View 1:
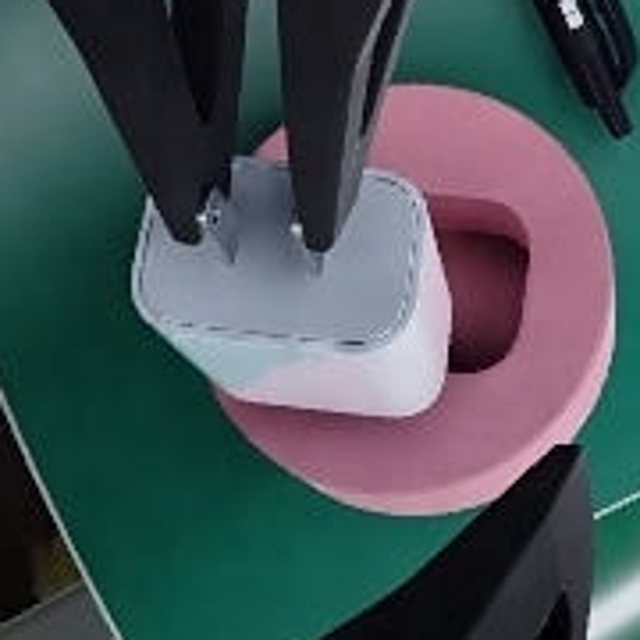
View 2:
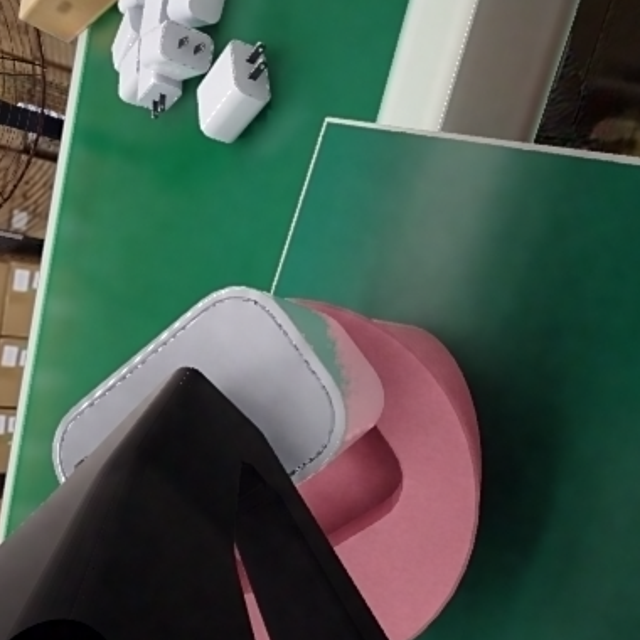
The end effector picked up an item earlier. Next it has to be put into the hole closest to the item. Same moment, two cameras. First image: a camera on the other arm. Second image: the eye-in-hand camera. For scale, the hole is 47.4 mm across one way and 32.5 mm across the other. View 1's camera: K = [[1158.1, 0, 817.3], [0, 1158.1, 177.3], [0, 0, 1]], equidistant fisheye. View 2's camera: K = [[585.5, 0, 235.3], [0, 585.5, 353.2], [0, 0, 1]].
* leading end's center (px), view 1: [330, 333]
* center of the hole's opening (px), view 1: [394, 276]
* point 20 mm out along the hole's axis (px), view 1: [371, 232]
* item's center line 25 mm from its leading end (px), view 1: [300, 288]
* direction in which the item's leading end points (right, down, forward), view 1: [-0.21, 0.39, 0.89]
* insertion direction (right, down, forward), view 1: [-0.14, 0.42, 0.90]
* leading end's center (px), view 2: [275, 411]
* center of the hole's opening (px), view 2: [277, 485]
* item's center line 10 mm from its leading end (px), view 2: [259, 415]
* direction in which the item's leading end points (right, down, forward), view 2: [0.35, 0.01, 0.94]
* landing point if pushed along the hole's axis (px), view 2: [278, 410]
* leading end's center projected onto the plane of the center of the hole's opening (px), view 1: [335, 339]
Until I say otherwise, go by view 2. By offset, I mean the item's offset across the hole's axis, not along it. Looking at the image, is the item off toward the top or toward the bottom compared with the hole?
It's off toward the top of the image.
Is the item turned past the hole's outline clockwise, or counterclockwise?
counterclockwise
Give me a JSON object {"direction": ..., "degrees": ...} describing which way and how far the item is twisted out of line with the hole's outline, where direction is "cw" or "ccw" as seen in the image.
{"direction": "ccw", "degrees": 2}
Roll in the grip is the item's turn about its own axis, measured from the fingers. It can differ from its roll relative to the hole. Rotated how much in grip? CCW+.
+3°
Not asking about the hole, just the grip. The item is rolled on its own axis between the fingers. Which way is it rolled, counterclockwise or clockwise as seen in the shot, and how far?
Counterclockwise, 3°
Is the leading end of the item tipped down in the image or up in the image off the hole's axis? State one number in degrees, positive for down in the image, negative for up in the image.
-1
